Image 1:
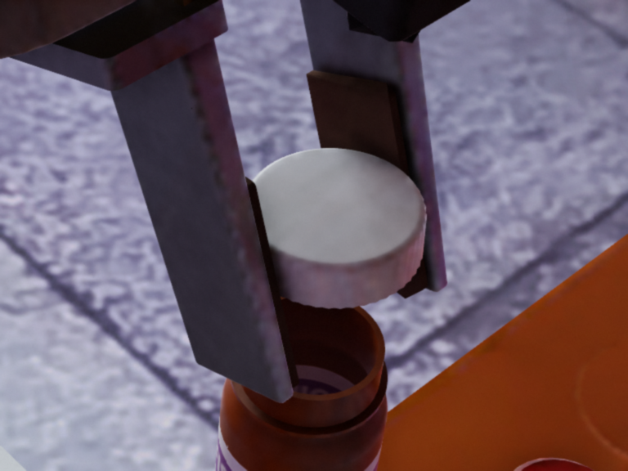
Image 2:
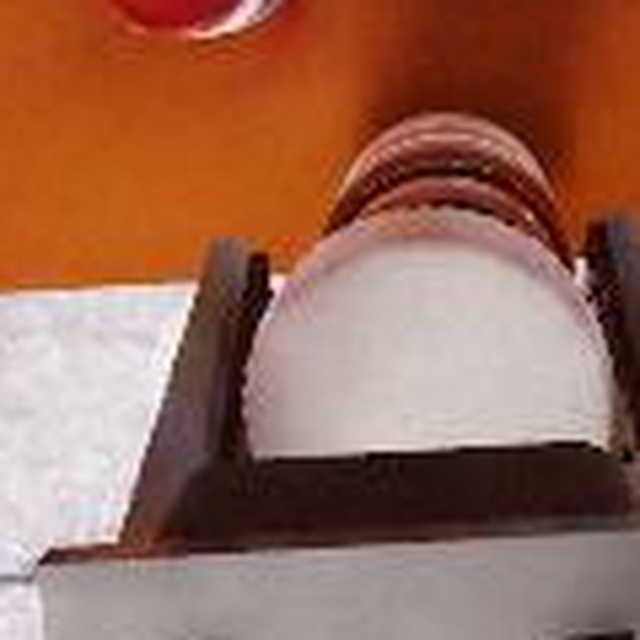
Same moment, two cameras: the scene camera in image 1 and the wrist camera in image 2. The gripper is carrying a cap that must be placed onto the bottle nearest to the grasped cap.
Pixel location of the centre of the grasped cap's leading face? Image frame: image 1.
[332, 244]

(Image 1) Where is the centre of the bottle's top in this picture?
[313, 343]

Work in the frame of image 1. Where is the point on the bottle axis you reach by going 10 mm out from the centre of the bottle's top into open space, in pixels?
[317, 312]

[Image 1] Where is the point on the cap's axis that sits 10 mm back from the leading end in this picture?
[334, 207]

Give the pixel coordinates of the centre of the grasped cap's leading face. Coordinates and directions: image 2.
[429, 376]

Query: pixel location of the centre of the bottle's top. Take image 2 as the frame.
[445, 308]

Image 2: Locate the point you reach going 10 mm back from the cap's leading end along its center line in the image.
[429, 413]

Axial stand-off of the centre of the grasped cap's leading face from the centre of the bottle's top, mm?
29.5 mm

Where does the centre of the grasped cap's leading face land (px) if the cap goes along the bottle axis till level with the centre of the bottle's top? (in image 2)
[432, 309]

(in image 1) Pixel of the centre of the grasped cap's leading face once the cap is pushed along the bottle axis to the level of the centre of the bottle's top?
[318, 339]

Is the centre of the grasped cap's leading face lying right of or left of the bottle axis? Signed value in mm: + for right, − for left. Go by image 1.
1.0

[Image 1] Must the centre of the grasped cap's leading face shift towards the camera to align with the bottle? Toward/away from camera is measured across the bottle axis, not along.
Yes

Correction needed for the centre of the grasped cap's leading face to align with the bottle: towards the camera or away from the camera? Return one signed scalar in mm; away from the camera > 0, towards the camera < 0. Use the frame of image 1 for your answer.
-1.3

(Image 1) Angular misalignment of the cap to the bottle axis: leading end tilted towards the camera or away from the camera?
Towards

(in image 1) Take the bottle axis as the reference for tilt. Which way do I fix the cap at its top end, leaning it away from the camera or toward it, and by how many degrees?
Toward the camera, 2.8°

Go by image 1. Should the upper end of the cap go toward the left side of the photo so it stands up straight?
No

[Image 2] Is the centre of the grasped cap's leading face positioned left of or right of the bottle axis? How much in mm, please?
Left, 1.6 mm

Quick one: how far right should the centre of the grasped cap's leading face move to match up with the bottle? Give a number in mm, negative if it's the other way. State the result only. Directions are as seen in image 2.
1.6
